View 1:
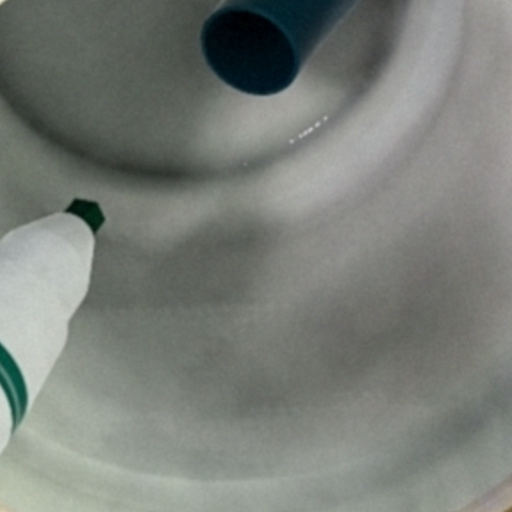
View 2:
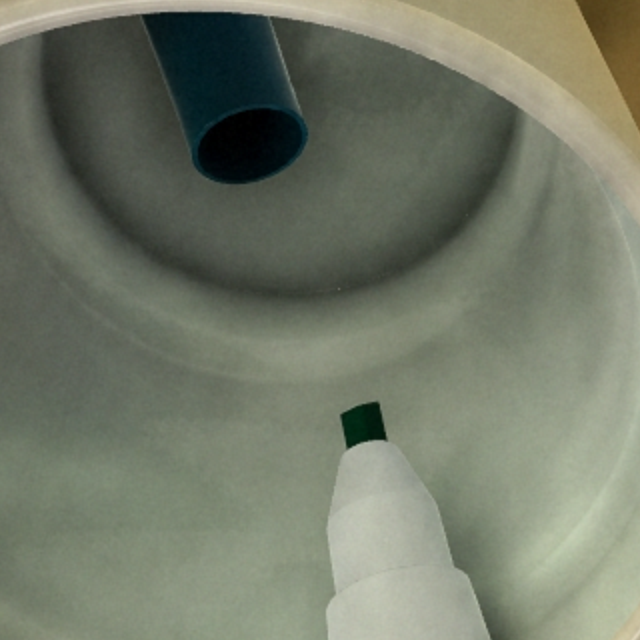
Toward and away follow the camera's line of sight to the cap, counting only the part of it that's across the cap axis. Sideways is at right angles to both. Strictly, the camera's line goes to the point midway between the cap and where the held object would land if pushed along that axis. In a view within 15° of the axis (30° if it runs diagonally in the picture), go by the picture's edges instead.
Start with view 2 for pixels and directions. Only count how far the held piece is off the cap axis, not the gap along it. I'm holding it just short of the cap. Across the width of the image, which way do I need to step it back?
To the left.
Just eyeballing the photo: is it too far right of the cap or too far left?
It's too far right.
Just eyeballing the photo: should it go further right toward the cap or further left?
It should go further left.
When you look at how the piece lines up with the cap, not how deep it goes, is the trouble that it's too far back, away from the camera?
Yes
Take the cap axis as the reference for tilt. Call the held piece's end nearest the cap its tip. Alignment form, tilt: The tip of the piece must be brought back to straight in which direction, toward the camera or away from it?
The tip must be brought back 4° toward the camera.
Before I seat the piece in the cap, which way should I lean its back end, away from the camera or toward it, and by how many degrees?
Away from the camera, by 4 degrees.
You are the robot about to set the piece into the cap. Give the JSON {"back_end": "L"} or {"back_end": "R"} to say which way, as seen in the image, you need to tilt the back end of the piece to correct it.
{"back_end": "R"}
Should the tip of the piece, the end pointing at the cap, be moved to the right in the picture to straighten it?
No
